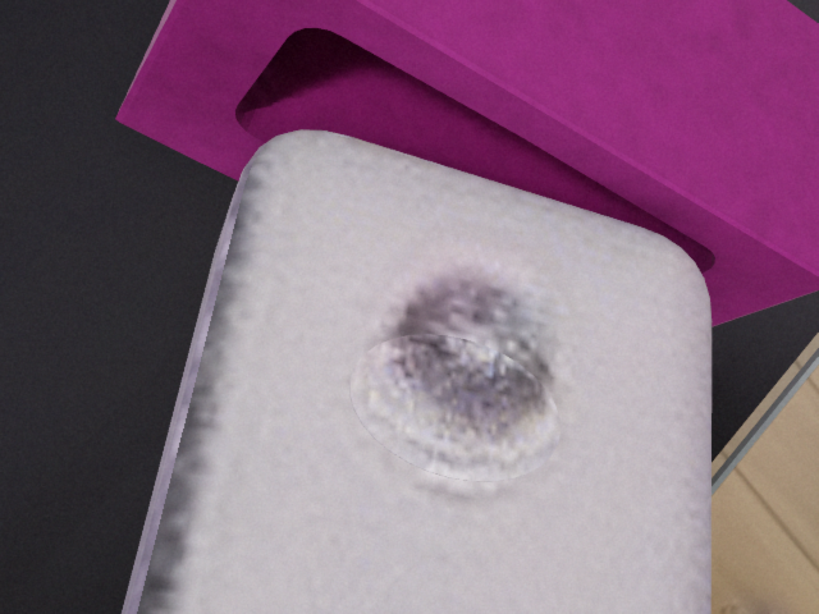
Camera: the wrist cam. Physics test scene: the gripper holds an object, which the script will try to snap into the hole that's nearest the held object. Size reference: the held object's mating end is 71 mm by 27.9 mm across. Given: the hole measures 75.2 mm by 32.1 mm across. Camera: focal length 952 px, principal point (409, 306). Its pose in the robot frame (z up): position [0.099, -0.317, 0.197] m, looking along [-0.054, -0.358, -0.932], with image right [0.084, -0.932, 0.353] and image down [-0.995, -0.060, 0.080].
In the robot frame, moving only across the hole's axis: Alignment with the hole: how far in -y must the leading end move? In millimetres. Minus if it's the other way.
0.4
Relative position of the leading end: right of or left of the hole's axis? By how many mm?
0.4 mm left
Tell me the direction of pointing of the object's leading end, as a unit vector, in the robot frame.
[0.88, -0.23, -0.42]
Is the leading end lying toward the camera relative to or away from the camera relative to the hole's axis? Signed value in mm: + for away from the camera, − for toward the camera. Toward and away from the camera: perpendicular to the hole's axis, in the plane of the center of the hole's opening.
-0.3
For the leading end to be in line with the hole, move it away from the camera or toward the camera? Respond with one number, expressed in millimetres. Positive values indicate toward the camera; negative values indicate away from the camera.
-0.3
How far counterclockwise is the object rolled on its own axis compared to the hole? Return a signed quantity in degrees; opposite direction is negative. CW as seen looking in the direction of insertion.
11.1
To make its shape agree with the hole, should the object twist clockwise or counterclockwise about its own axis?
Clockwise
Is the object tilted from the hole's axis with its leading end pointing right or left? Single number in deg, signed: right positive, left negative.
-5.8
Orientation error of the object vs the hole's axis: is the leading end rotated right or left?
Left
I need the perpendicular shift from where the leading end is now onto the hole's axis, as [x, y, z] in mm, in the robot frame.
[-0.2, -0.4, -0.1]
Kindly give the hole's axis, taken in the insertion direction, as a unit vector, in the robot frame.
[0.87, -0.32, -0.38]
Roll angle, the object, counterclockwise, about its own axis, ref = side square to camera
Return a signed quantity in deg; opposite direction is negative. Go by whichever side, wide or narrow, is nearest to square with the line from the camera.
-18.2
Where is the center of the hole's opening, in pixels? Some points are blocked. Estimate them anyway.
(479, 191)
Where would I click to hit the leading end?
(471, 213)
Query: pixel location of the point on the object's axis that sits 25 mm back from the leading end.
(452, 364)
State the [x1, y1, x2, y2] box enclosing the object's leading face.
[270, 113, 682, 292]
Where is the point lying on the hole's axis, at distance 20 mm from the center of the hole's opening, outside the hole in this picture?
(451, 303)
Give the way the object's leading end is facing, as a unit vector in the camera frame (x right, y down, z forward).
[0.14, -0.89, 0.42]
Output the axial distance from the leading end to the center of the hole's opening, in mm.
4.5
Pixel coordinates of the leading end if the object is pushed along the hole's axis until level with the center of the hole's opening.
(477, 189)
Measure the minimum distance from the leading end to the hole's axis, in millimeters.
0.5
